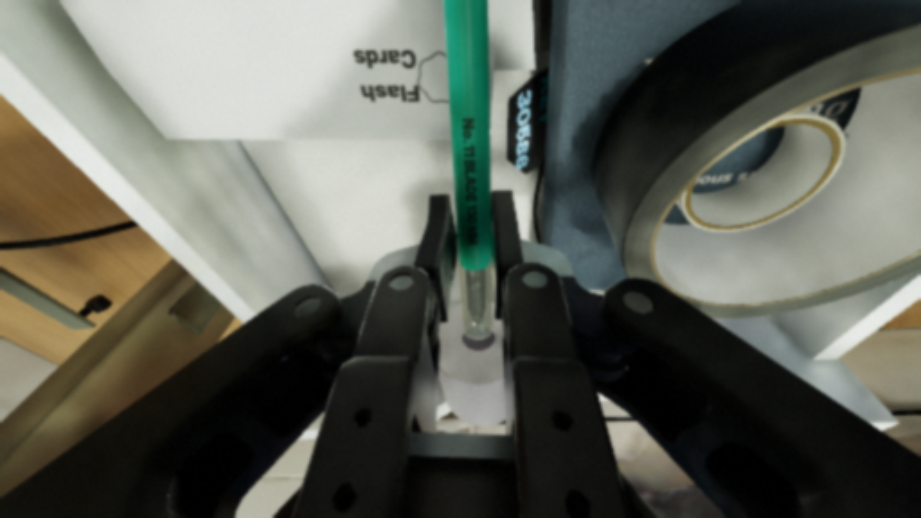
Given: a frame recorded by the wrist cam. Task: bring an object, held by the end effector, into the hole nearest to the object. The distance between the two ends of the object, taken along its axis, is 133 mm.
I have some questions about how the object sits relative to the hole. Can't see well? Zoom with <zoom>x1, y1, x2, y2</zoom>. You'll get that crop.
<zoom>430, 220, 610, 400</zoom>
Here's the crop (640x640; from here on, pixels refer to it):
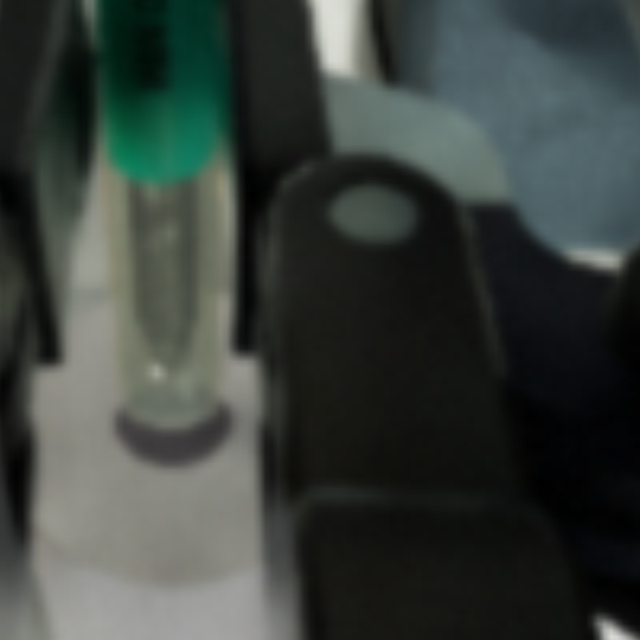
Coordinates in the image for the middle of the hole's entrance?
(173, 421)
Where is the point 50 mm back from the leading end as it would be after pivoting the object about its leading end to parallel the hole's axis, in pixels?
(145, 134)
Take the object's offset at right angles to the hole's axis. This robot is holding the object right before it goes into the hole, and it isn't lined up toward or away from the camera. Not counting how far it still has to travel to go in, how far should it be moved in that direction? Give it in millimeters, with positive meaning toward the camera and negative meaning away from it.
-2.0 mm
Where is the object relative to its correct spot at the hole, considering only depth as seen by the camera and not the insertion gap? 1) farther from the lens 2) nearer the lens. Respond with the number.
2
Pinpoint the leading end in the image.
(170, 415)
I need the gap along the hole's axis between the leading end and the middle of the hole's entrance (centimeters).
0.46 cm
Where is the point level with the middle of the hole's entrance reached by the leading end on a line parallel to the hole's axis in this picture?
(172, 434)
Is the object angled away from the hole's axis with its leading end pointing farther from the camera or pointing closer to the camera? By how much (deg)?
Closer, 5 degrees
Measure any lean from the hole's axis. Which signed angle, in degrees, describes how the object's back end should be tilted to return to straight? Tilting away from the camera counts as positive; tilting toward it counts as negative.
-5°
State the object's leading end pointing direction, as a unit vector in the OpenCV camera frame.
[0.06, 0.79, 0.62]
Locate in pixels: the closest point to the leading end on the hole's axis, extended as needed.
(171, 402)
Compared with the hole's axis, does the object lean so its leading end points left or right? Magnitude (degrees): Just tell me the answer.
Left, 2 degrees
